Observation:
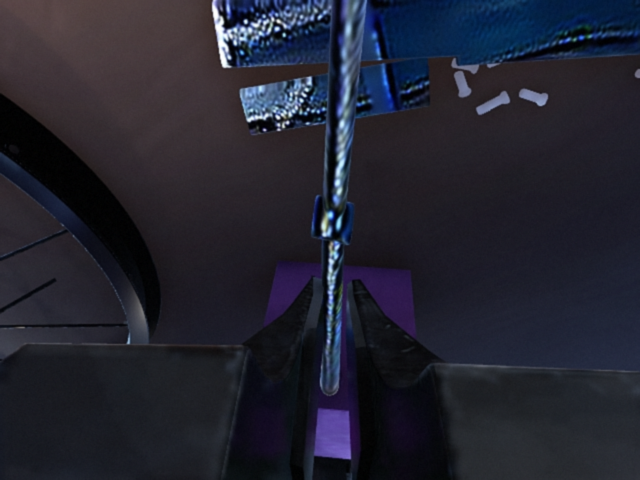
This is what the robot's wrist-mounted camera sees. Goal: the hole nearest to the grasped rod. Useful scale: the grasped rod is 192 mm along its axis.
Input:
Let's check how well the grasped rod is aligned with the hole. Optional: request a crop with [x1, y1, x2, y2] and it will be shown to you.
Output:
[270, 330, 390, 450]
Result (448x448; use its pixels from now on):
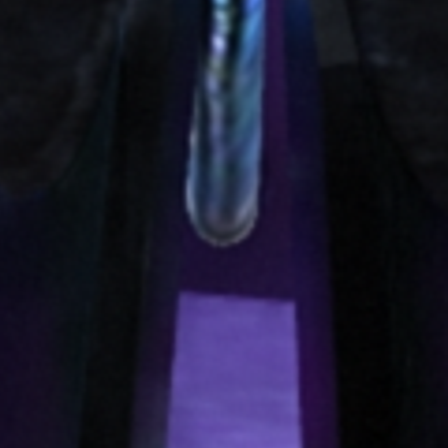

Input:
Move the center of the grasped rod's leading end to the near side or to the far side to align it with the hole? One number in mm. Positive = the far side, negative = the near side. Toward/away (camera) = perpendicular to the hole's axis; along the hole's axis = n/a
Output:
6.3

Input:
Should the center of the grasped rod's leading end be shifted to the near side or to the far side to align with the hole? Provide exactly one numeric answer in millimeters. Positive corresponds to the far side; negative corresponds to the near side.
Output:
6.3

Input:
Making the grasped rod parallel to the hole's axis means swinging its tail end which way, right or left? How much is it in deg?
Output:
0°

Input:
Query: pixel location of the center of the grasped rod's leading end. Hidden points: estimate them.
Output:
[222, 207]

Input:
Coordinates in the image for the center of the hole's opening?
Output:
[226, 180]

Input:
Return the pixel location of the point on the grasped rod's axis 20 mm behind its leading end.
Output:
[229, 113]

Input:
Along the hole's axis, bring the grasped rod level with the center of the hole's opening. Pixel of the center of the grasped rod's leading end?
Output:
[221, 231]

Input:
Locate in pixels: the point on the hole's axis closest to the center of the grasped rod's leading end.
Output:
[228, 156]

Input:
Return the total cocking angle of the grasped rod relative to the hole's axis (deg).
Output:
0
